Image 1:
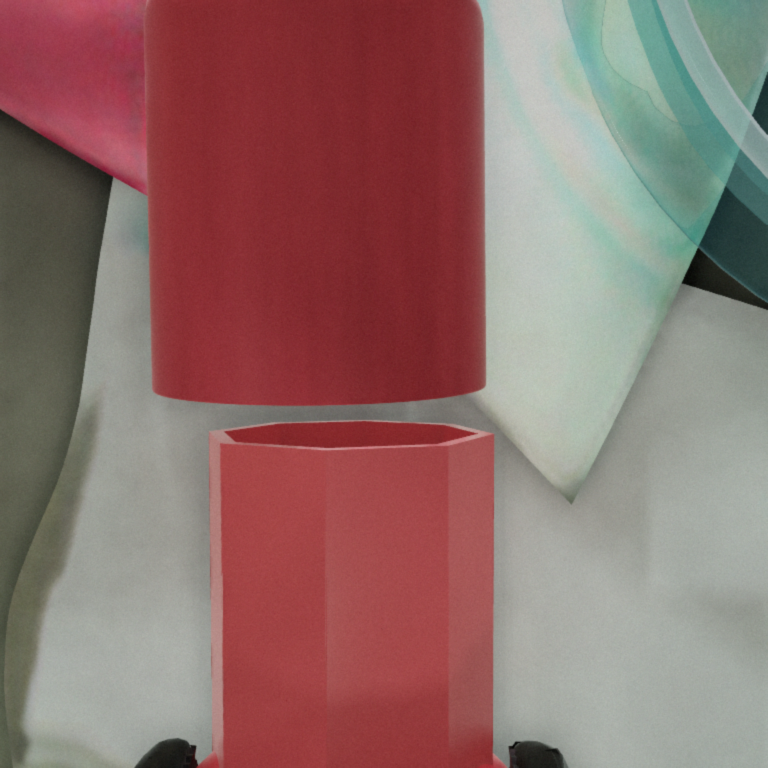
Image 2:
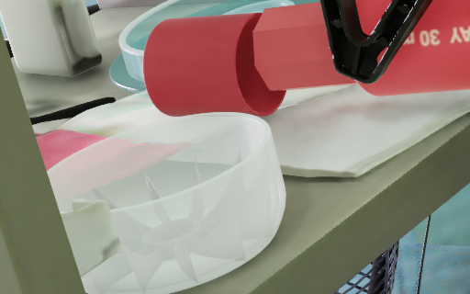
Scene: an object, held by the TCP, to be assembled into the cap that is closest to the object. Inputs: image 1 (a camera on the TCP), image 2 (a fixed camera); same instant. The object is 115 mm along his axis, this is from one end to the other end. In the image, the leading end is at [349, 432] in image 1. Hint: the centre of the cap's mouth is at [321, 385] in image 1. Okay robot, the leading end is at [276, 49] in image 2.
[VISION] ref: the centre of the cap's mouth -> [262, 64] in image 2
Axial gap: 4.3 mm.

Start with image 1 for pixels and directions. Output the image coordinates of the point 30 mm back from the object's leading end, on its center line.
[350, 728]
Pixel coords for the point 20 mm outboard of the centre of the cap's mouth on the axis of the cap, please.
[324, 573]
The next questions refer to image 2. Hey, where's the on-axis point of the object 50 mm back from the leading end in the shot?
[411, 36]
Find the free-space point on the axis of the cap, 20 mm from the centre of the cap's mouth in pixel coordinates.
[315, 62]
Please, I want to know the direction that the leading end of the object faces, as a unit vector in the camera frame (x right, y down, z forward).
[-0.82, 0.05, 0.57]
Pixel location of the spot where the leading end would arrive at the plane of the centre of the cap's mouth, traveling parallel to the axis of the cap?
[265, 50]
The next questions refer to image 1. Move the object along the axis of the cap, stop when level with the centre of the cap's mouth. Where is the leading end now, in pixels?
[348, 389]
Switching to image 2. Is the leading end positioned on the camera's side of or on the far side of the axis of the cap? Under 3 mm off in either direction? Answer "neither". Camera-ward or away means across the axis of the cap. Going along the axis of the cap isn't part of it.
neither
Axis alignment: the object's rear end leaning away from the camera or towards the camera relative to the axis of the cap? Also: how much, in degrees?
Towards, 1°
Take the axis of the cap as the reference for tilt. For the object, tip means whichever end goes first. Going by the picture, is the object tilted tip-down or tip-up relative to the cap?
tip-down
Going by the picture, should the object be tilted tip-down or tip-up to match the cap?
tip-up
